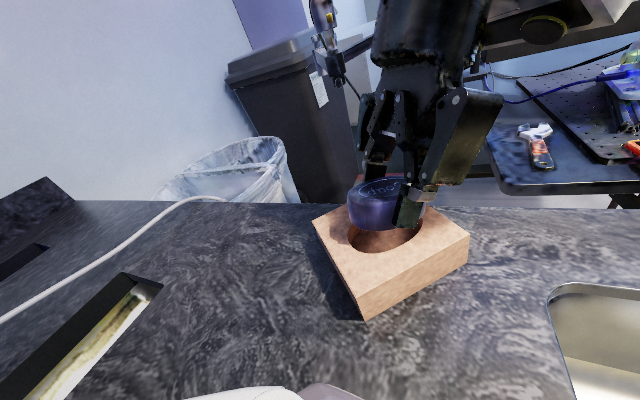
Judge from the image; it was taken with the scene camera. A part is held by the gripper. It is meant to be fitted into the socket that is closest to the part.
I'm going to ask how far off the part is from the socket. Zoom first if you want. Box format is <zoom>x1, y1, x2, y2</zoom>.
<zoom>310, 140, 480, 310</zoom>
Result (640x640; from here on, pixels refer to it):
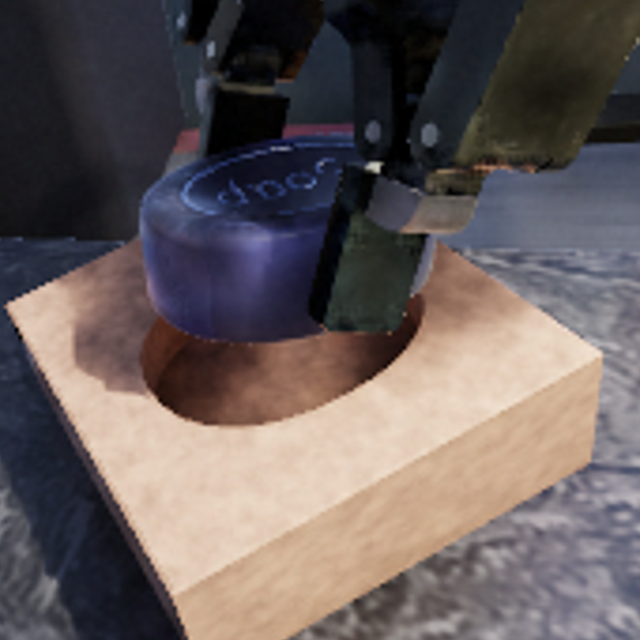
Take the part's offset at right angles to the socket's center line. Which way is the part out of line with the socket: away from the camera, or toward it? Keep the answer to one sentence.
It is out of line away from the camera.
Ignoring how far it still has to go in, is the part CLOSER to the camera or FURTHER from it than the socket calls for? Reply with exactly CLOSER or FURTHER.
FURTHER
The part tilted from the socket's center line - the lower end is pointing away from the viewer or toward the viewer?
Toward
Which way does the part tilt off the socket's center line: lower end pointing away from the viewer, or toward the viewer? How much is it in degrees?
12° toward
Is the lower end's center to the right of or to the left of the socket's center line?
Right
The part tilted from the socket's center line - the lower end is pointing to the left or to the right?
Left
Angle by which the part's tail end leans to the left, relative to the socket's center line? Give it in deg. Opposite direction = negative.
-8
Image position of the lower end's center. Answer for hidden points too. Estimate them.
(288, 280)
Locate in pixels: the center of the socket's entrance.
(277, 326)
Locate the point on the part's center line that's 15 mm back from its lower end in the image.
(287, 228)
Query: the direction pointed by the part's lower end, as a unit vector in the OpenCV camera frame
[0.14, 0.89, 0.44]
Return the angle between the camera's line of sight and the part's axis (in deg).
59
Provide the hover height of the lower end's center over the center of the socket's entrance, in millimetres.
13.5
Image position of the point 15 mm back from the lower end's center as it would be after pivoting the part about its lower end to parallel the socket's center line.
(280, 236)
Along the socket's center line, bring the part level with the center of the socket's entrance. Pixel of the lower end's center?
(294, 317)
